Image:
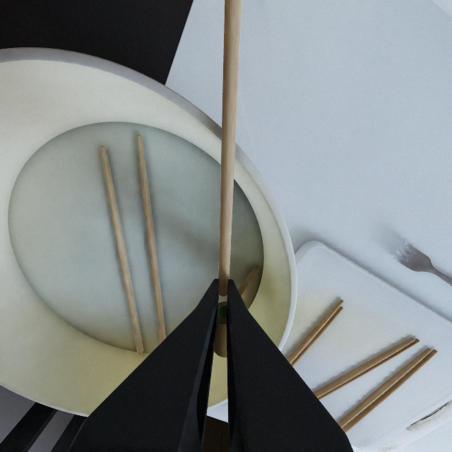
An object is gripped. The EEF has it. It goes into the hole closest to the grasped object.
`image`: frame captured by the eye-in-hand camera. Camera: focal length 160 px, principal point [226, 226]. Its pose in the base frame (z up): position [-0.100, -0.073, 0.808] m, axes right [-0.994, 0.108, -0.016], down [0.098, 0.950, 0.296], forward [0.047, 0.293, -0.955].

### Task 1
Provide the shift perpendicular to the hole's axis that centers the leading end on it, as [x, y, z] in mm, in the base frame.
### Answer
[-2.3, 0.3, -0.1]
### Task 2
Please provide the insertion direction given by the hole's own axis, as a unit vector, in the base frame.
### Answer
[0.14, 0.99, 0.00]
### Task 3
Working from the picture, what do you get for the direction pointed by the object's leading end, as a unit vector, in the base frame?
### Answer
[0.14, 0.99, 0.00]
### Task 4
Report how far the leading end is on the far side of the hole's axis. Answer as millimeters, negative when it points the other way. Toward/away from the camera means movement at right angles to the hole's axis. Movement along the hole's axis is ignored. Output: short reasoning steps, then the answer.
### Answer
Leading end at [223, 293], hole at [226, 311]
Gap along the axis ≈ 15.1 mm
Pushed straight in, it lands at [222, 311]
Its miss has a component of 0.1 px nearer to the camera
Scale that way ≈ 1.18 px/mm
Offset = 0.1 / 1.18 = 0.1 mm
Final answer: -0.1
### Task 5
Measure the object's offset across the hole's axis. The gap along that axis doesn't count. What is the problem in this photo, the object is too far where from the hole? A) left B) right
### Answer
A
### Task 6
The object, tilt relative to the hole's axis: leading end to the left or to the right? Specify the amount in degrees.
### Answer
0°
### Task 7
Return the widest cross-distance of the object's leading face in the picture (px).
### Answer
11 px
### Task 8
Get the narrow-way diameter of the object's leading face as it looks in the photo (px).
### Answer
7 px
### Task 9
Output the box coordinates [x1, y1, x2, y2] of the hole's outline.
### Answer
[218, 305, 233, 318]
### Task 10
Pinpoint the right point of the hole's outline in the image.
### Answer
[233, 311]
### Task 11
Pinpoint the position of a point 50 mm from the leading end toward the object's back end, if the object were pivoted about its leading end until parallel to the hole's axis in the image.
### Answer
[225, 219]
